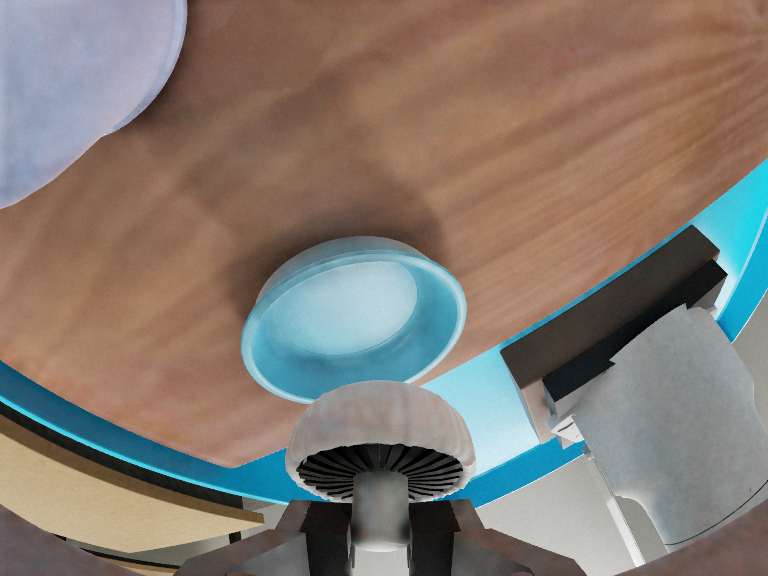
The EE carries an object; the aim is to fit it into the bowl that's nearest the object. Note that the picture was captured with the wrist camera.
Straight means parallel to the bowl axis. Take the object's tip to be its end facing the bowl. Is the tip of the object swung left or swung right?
It's swung right.
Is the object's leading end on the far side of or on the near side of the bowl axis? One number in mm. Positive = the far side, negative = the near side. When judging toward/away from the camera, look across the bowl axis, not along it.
-2.6
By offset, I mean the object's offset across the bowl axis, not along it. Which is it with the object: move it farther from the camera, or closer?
Move it farther from the camera, 2.6 mm.
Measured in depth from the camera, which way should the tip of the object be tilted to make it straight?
Toward the camera
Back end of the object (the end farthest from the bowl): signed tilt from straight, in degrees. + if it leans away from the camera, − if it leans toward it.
-8°
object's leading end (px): (381,416)
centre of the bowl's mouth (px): (359,346)
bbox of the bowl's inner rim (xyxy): [251, 263, 458, 401]
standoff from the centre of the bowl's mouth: 26.2 mm
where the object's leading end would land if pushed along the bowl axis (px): (358,341)
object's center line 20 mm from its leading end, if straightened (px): (402,485)
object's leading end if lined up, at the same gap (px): (381,420)
